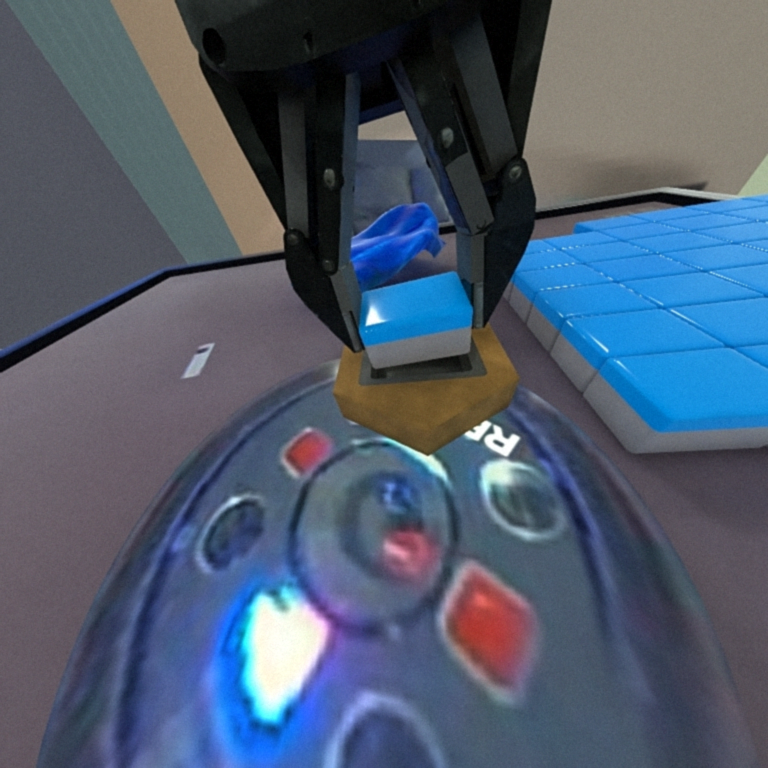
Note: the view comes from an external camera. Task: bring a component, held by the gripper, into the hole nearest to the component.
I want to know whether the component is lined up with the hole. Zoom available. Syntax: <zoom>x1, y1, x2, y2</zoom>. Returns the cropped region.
<zoom>340, 250, 520, 430</zoom>
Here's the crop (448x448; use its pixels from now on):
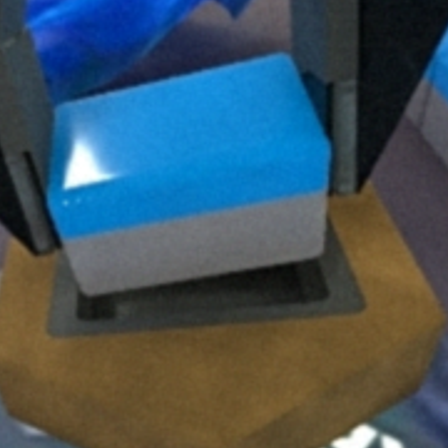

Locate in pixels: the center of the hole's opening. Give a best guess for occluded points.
(193, 254)

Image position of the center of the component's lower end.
(191, 224)

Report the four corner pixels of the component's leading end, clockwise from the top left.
(85, 197), (288, 156), (325, 259), (82, 300)

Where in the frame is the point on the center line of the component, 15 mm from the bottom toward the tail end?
(182, 171)

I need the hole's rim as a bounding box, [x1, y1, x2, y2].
[74, 196, 332, 322]

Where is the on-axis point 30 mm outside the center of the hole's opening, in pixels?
(187, 137)

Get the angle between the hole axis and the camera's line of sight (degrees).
52

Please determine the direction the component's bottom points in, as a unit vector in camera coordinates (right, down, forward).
[0.23, 0.61, 0.76]

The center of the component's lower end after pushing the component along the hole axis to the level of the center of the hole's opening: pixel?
(192, 254)

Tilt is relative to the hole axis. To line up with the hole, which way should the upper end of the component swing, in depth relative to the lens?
Away from the lens

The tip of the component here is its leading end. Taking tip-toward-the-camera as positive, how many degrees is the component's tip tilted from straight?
-6 degrees

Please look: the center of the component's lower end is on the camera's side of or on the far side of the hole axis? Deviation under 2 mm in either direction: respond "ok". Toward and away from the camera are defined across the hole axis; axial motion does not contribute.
ok
